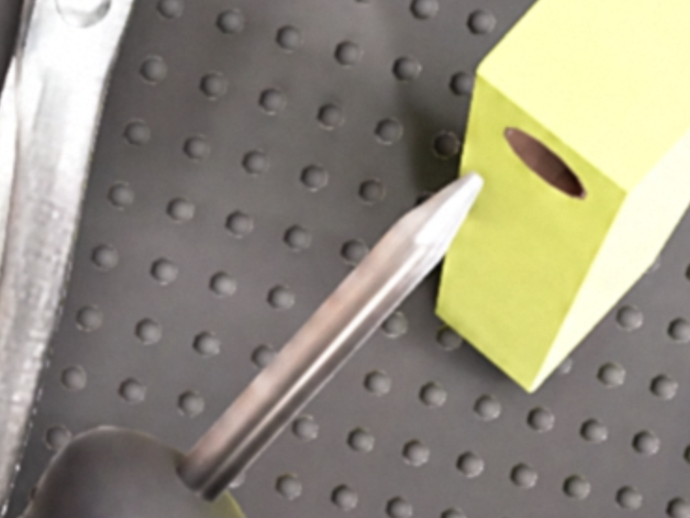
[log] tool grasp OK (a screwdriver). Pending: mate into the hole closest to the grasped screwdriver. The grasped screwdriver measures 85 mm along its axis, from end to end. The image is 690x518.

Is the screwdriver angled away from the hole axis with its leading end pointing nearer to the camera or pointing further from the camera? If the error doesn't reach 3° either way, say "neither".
nearer

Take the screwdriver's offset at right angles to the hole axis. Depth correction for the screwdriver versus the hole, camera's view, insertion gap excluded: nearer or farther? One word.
farther

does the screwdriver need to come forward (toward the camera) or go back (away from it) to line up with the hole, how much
back, 3.8 mm

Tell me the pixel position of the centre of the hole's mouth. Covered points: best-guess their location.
(544, 163)

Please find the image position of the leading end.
(478, 175)

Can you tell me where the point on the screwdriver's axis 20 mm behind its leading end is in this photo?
(320, 347)

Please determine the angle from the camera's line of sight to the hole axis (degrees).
75

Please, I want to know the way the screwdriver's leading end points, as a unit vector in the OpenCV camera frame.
[0.60, -0.70, -0.38]

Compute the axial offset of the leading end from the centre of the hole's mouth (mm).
5.4

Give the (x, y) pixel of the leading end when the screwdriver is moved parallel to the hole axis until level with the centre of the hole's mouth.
(522, 127)
